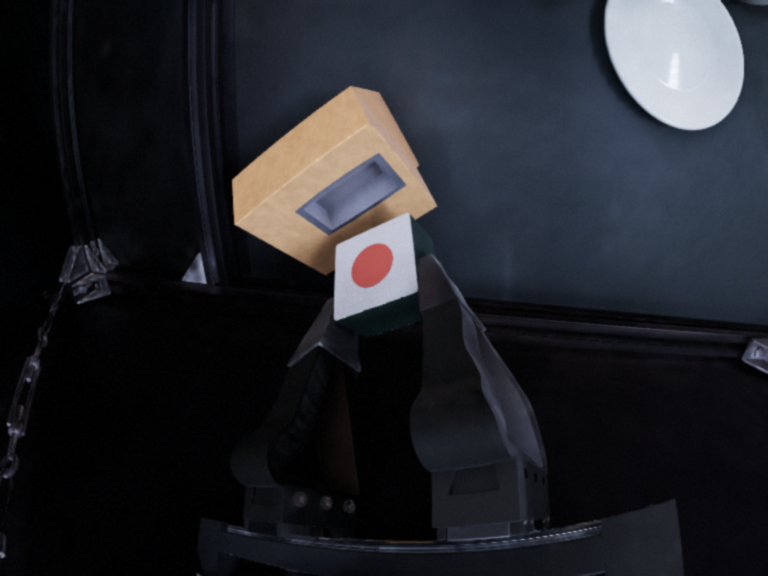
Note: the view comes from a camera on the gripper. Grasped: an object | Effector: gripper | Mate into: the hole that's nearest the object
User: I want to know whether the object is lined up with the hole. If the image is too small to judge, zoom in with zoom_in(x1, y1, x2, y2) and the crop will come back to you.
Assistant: zoom_in(240, 150, 470, 380)
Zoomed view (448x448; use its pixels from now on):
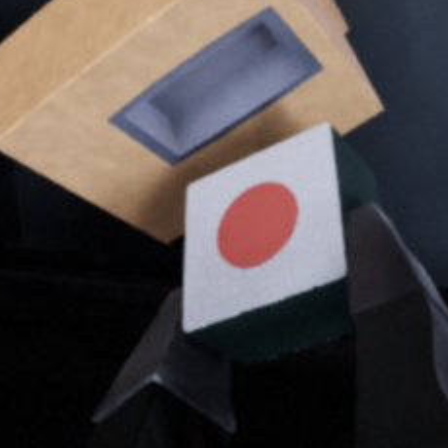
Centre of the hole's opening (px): (217, 92)
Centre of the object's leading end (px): (280, 178)
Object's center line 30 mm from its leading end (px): (288, 299)
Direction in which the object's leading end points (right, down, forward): [-0.05, -0.85, 0.52]
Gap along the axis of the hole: 19 mm
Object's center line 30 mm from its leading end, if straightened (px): (325, 295)
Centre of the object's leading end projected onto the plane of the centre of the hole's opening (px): (256, 115)

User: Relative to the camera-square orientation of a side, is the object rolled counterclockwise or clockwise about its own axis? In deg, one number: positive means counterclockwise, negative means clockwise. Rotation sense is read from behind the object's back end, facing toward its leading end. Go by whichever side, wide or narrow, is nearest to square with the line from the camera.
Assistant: 30

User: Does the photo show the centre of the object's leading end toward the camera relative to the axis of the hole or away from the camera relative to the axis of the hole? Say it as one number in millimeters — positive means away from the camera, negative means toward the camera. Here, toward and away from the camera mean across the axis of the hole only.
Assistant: 12

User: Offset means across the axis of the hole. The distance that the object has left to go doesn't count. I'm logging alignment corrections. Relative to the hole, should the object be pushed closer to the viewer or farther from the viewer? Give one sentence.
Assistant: It should be pushed closer to the viewer.

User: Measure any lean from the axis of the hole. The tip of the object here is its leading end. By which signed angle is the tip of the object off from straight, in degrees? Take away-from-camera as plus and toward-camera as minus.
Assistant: +4°

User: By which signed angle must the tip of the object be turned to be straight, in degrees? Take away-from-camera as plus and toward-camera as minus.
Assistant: -4°

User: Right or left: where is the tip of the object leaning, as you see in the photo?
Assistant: right

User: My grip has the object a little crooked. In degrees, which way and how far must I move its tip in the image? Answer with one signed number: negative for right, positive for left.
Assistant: 14°

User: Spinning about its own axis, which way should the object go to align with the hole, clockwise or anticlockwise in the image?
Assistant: It should go clockwise.
